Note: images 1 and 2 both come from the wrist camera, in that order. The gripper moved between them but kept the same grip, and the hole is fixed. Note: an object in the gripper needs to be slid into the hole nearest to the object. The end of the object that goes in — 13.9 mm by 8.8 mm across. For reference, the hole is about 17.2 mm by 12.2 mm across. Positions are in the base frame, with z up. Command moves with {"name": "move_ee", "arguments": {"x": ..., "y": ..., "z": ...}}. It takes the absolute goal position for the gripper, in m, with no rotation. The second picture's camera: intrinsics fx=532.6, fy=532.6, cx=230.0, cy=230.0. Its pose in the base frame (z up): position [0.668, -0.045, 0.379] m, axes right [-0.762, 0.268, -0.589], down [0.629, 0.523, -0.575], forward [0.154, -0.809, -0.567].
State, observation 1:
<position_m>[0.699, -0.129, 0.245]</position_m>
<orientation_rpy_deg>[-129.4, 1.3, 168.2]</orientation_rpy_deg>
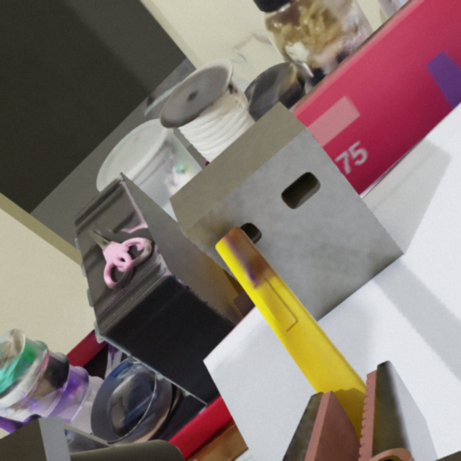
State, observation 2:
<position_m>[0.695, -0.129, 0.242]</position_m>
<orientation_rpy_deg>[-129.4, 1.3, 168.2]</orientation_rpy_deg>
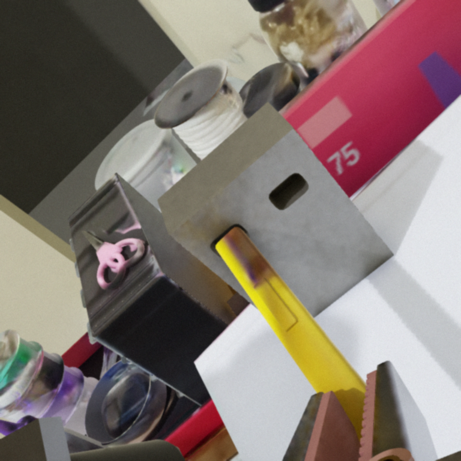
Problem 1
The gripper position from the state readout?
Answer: [0.695, -0.129, 0.242]
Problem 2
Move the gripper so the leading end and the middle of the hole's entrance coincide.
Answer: {"name": "move_ee", "arguments": {"x": 0.696, "y": -0.132, "z": 0.238}}
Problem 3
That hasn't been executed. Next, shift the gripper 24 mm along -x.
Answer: {"name": "move_ee", "arguments": {"x": 0.671, "y": -0.129, "z": 0.242}}
